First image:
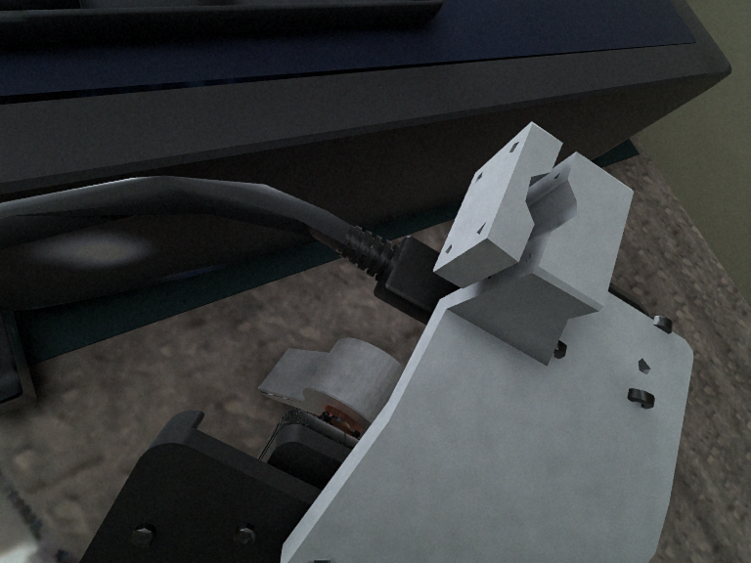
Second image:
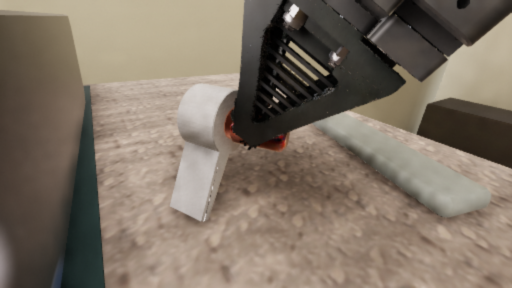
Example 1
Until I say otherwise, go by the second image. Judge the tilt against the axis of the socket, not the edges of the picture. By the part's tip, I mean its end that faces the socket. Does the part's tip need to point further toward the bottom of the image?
No

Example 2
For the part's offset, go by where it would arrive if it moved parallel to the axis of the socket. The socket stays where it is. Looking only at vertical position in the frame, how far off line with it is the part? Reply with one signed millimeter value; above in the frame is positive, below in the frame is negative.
-4 mm

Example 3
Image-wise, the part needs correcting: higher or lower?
Higher

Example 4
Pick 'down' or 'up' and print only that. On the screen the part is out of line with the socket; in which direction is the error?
down

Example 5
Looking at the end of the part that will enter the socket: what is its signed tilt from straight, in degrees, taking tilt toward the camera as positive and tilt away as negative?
8°

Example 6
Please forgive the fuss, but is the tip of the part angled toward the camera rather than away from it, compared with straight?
Yes
